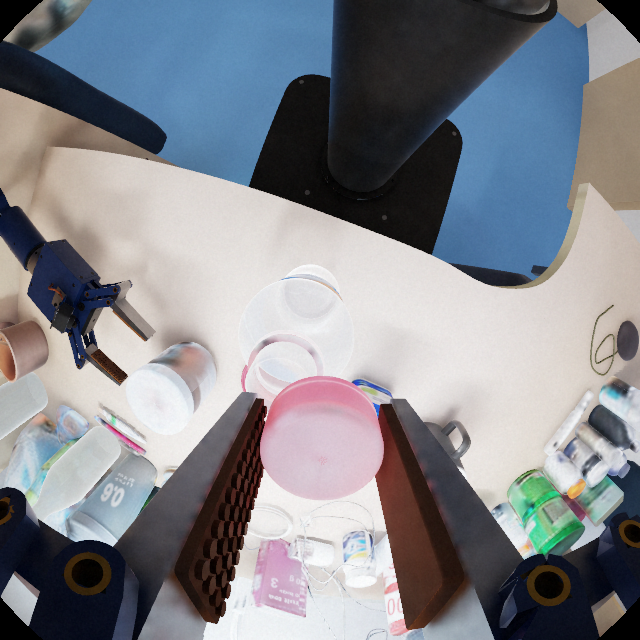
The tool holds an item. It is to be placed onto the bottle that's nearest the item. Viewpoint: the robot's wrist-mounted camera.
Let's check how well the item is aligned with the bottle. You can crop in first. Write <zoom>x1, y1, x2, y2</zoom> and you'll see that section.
<zoom>210, 290, 450, 530</zoom>
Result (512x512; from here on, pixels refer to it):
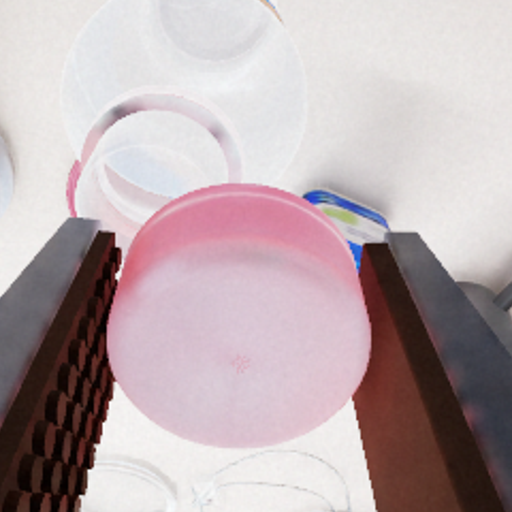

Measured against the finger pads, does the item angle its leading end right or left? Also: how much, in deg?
Left, 0.1 degrees

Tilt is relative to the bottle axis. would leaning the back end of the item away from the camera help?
yes

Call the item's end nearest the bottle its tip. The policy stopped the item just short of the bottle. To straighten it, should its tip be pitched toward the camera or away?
Its tip should be pitched toward the camera.

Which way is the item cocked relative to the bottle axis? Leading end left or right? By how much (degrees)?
Right, 0.7 degrees

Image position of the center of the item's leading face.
(239, 290)

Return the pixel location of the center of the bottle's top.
(148, 209)

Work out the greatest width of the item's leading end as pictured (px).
234 px

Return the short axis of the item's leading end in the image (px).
199 px

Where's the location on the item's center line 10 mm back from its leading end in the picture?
(238, 330)

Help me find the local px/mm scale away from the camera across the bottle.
5.1

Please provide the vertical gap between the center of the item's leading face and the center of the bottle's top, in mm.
24 mm

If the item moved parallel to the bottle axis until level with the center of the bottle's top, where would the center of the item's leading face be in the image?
(240, 210)

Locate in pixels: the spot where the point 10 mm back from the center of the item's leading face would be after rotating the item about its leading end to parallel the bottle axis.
(238, 335)

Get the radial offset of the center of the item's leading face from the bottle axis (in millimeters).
16 mm
